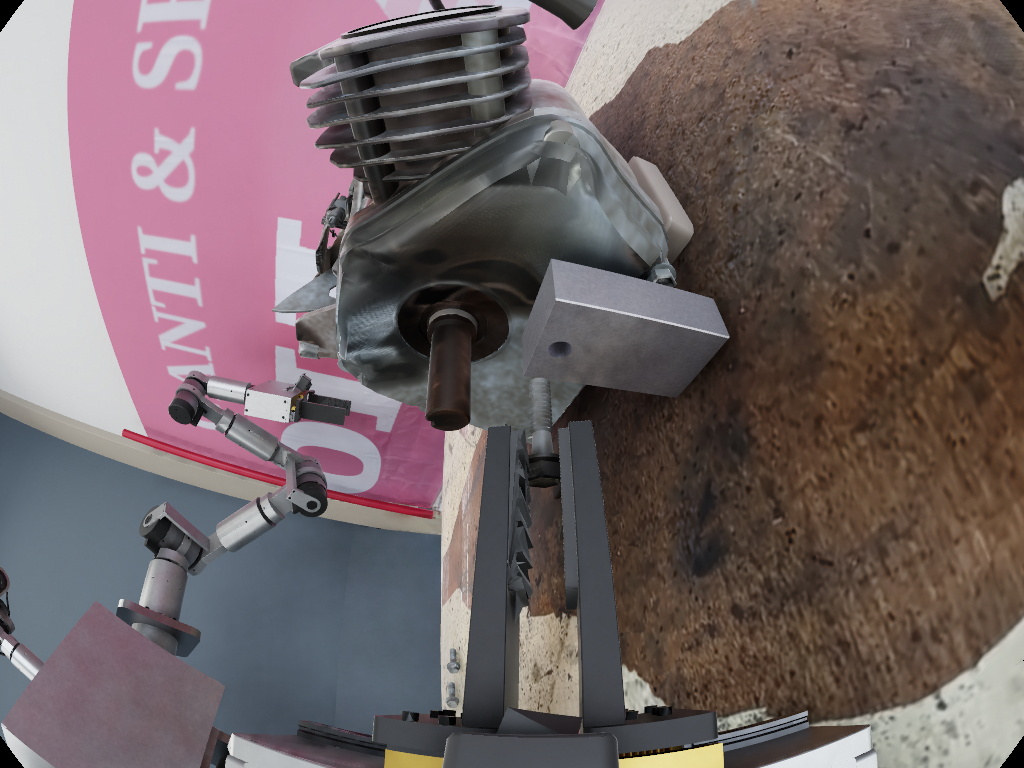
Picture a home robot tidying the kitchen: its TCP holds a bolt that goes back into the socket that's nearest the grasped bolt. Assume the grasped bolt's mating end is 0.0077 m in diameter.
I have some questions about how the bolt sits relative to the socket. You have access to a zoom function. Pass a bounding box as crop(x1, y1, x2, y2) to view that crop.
crop(450, 310, 630, 490)
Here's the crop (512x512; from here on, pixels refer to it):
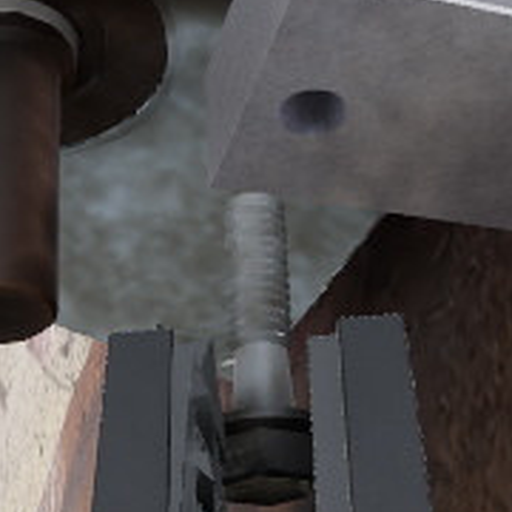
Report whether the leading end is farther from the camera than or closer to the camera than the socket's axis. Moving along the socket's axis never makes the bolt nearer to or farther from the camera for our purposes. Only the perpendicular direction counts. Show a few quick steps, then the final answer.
Leading end at (254, 209), socket at (312, 113)
Gap along the axis ≈ 16.1 mm
Pushed straight in, it lands at (248, 112)
Its miss has a component of 5.7 px closer to the camera
Scale that way ≈ 4.86 px/mm
Offset = 5.7 / 4.86 = 1.2 mm
=> Closer
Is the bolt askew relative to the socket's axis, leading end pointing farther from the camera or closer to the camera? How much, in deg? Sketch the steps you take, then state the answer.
If it were straight, the bolt would be seen about 54° from end-on
It's seen about 58° from end-on
Its back end leans 58 - 54 = 4° farther from the camera, so its leading end points closer to the camera
=> 4 degrees closer
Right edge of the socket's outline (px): (348, 110)
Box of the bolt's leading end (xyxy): [223, 192, 284, 225]
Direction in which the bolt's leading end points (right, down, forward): [-0.01, -0.85, 0.53]
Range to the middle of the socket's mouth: 16.4 cm
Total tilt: 4 degrees
